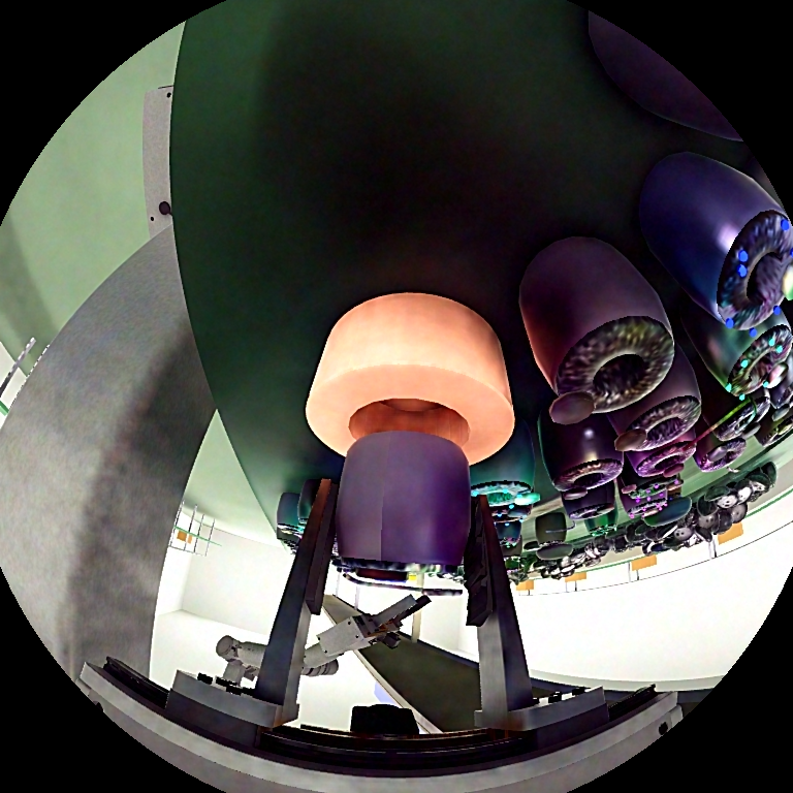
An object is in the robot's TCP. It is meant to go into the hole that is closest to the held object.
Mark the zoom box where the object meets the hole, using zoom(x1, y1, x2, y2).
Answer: zoom(270, 330, 580, 640)
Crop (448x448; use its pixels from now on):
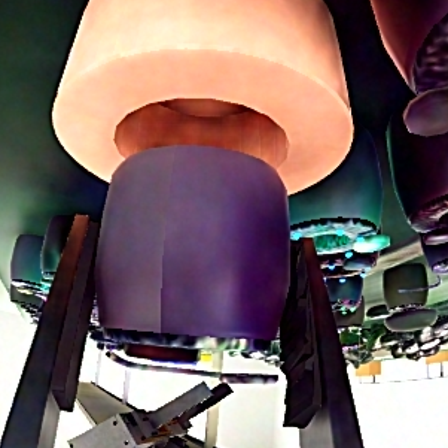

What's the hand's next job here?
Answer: Swing the object's tail end 3° towards the camera, pivoting on its leading end. Shift the object 0.6 mm towards the camera. Then slide it straight in.
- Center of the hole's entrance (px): (201,150)
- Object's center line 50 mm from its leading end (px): (184,359)
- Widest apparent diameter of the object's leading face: 168 px
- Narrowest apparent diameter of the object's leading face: 65 px
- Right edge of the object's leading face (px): (282,187)
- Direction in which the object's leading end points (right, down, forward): [0.08, -0.83, 0.55]
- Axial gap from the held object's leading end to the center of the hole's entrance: 10.5 mm
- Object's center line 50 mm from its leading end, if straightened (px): (184,359)
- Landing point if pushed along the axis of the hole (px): (201,150)
